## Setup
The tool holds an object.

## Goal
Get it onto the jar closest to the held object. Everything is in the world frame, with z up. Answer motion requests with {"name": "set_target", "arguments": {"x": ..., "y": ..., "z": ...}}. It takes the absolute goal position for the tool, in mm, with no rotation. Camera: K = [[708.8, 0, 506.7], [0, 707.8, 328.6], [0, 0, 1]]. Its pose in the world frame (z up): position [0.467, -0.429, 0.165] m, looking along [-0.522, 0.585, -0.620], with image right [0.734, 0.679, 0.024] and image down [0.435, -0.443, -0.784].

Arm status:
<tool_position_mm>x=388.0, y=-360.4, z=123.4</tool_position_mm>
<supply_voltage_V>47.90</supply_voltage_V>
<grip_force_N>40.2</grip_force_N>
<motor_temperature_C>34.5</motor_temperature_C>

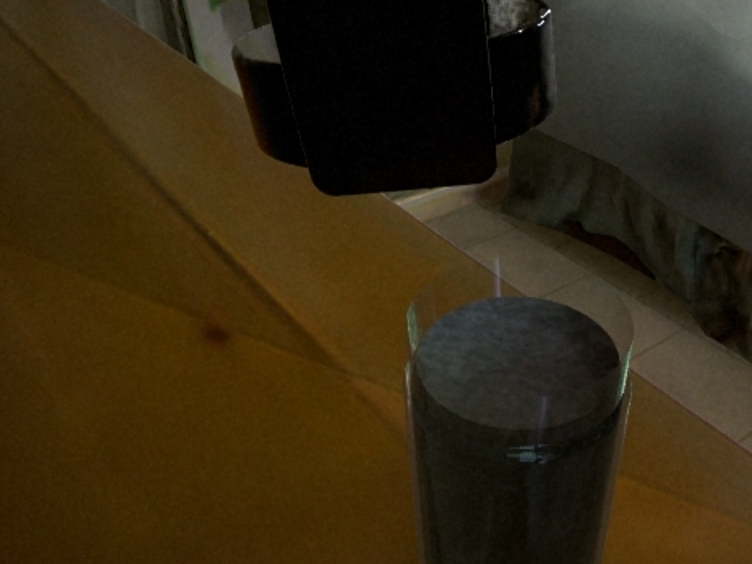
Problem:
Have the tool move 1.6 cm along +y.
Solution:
{"name": "set_target", "arguments": {"x": 388.0, "y": -344.4, "z": 123.4}}
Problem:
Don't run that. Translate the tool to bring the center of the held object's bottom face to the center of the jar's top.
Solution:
{"name": "set_target", "arguments": {"x": 405.4, "y": -352.9, "z": 81.5}}
